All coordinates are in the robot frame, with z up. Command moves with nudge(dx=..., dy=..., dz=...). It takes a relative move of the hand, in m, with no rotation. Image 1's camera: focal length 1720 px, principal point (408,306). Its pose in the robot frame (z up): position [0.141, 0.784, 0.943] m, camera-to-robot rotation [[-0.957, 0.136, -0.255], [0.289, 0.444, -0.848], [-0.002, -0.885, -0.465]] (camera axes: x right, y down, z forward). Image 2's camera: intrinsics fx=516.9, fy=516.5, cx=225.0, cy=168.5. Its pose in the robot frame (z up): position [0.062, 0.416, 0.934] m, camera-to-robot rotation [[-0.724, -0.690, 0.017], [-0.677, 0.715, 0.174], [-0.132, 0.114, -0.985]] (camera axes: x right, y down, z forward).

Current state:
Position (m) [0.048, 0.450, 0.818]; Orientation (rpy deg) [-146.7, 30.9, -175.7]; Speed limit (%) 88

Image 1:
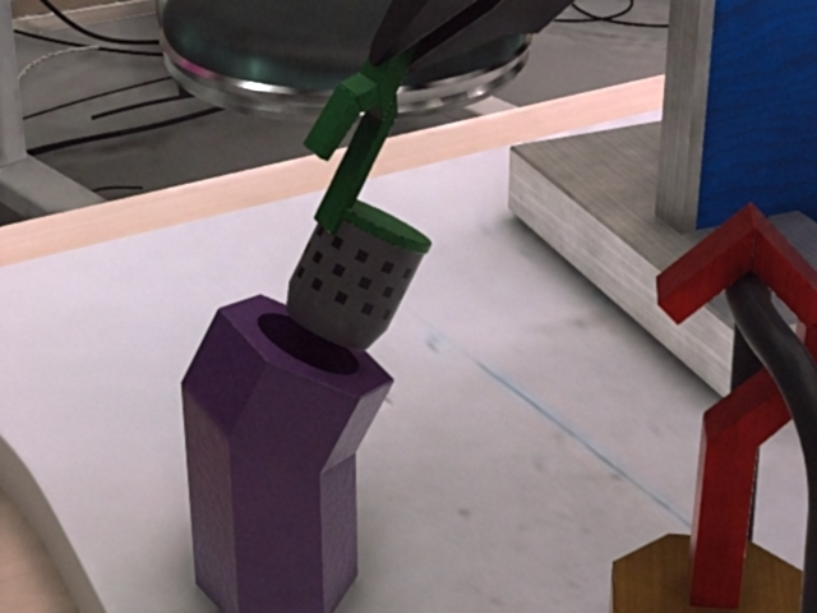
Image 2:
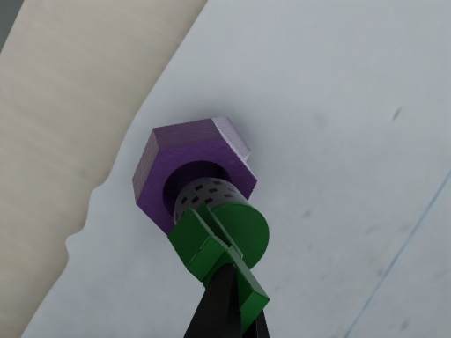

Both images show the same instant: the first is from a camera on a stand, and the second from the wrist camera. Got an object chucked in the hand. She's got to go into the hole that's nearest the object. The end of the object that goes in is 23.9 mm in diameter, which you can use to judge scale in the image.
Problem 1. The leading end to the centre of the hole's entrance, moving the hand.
nudge(dx=0.004, dy=-0.001, dz=-0.003)
